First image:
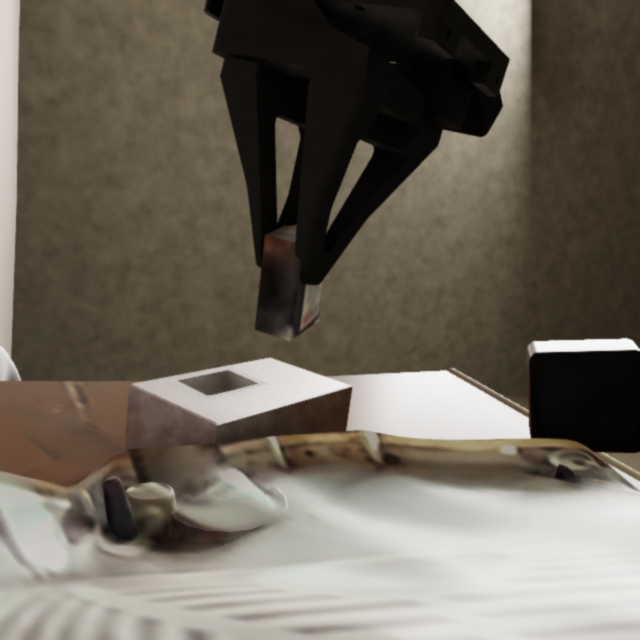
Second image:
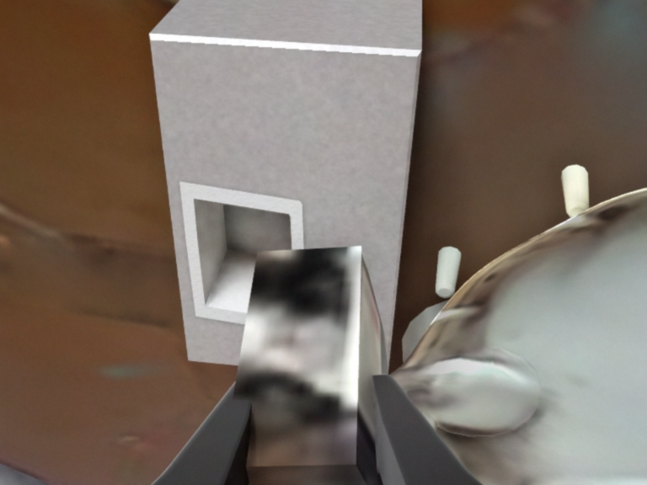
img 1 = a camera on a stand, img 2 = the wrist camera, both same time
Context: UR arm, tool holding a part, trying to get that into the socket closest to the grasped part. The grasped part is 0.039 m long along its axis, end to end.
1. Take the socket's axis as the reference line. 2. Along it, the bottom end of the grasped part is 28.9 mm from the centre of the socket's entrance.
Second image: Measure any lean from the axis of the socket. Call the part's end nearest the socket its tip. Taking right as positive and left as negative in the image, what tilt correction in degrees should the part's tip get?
7°
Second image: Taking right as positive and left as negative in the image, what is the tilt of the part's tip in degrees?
-7°
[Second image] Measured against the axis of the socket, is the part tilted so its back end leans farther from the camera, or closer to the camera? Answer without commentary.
farther
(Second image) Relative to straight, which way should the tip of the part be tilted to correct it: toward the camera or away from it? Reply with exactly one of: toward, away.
away
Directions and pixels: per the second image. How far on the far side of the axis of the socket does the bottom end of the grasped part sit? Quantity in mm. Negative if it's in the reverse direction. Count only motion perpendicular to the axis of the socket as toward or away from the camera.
-19.8
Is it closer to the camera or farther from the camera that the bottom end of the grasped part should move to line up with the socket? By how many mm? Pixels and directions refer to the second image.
farther, 19.8 mm
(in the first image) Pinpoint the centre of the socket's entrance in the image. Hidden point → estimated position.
(219, 382)
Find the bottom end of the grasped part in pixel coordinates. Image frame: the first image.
(287, 324)
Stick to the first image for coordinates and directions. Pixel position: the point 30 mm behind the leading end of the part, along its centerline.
(291, 256)
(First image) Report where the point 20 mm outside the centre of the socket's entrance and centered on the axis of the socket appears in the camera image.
(223, 337)
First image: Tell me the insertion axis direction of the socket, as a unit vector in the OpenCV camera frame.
[-0.13, 0.97, 0.20]
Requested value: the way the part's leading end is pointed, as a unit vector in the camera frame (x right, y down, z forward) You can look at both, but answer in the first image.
[-0.07, 0.92, 0.39]
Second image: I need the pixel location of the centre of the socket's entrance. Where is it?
(245, 262)
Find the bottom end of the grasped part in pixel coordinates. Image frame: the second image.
(326, 298)
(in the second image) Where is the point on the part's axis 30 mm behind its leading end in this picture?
(319, 452)
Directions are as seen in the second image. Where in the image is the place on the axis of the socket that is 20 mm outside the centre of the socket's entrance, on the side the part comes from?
(226, 320)
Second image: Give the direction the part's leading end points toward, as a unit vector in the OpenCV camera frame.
[0.04, -0.72, 0.69]
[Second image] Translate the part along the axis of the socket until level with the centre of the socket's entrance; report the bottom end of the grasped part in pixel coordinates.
(341, 212)
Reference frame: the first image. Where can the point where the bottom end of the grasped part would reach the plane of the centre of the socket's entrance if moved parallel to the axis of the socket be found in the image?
(279, 390)
